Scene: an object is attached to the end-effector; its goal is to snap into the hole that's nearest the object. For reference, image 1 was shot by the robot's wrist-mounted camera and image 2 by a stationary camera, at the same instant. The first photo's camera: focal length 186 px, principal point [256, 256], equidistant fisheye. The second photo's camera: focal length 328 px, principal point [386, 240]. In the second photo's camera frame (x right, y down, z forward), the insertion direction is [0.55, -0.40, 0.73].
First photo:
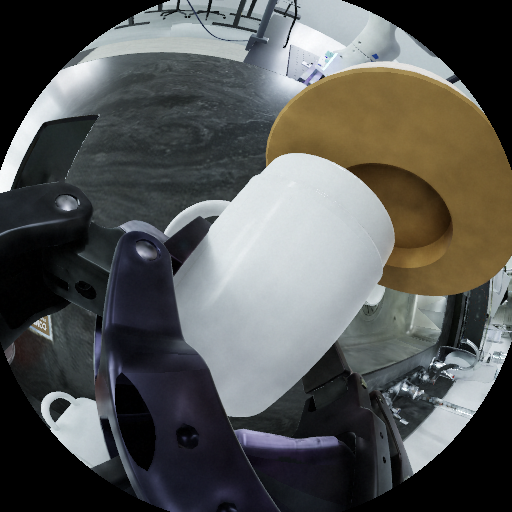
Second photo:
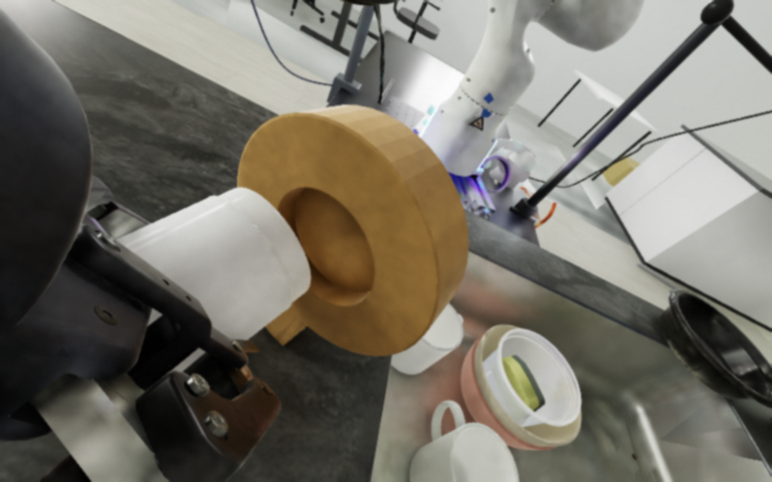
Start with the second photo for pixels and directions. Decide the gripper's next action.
Tilt the object's rear end 4° toward the top of the picture and 11° to the near side, pivoting on its leading end. Shift the object 17.2 mm toward the bottom of the picture and 22.1 mm to the near side. Then slide it straight in.
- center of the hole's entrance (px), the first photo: [384, 226]
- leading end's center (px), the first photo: [329, 210]
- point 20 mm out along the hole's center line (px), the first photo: [372, 259]
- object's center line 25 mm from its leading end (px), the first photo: [298, 251]
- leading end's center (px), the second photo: [272, 241]
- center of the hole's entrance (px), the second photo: [321, 250]
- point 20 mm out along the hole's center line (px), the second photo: [293, 267]
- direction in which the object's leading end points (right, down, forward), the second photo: [0.63, -0.51, 0.58]
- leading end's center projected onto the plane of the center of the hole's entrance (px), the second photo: [285, 234]
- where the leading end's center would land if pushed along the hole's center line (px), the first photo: [336, 197]

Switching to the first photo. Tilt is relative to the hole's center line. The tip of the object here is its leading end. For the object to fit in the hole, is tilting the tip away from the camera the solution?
Yes
